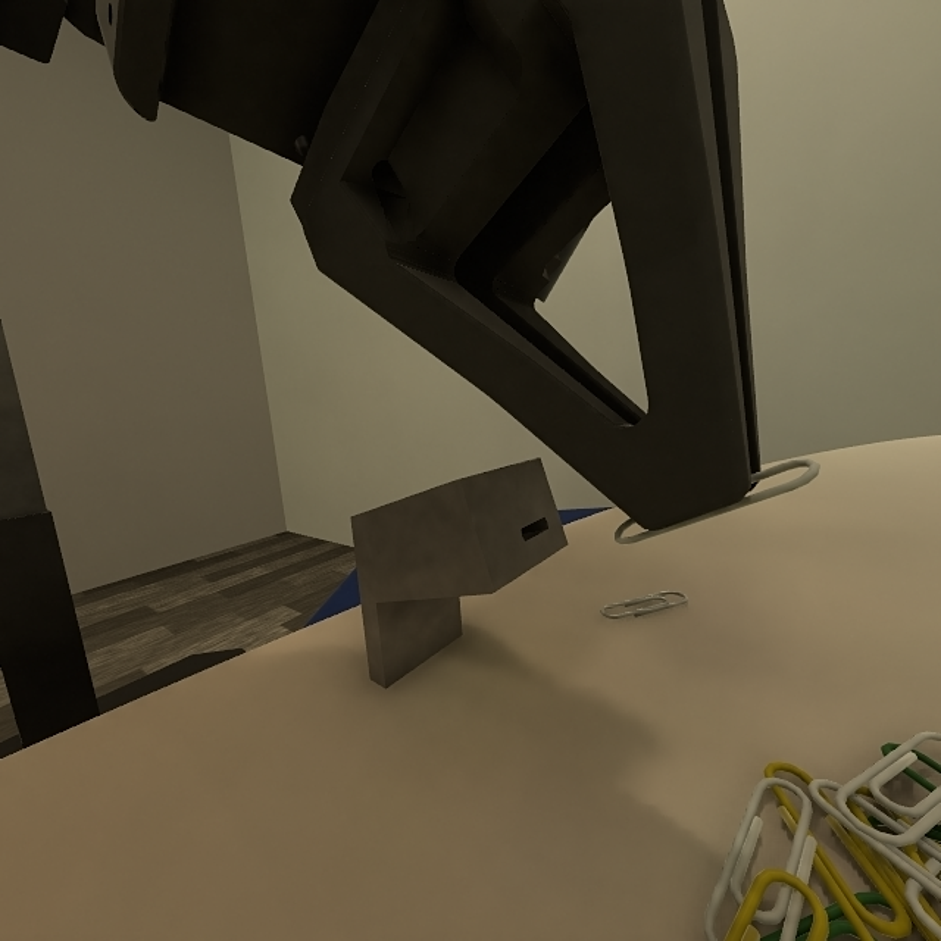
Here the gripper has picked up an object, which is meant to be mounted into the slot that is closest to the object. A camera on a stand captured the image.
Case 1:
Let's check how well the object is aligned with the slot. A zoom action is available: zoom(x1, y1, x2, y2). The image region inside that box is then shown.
zoom(390, 170, 860, 640)
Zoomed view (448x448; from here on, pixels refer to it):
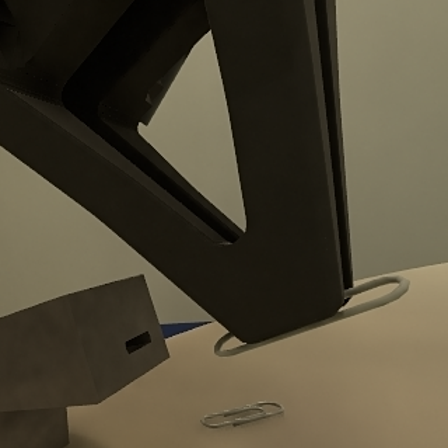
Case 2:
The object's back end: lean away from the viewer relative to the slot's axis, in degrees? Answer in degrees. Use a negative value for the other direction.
-1
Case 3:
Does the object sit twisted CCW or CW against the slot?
It sits twisted 18° CCW.
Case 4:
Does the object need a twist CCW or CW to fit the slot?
It needs an 18° twist CW.
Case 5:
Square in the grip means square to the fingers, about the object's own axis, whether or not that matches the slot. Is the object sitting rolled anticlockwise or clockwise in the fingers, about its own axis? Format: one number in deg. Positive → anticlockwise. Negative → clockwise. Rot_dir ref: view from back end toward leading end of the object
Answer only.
21
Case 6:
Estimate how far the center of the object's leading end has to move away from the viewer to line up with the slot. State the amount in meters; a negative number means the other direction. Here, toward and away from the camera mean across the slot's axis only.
0.0002
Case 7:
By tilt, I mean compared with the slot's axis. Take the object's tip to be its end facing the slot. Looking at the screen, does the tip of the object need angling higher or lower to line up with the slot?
Higher
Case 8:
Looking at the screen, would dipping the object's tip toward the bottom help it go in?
No
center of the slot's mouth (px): (138, 342)
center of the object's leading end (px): (214, 348)
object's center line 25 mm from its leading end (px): (372, 292)
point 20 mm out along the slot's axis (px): (231, 323)
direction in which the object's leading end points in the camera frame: [-0.65, 0.41, 0.64]
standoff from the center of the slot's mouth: 0.0158 m
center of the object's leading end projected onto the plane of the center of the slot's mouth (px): (141, 360)
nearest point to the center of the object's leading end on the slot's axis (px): (209, 328)
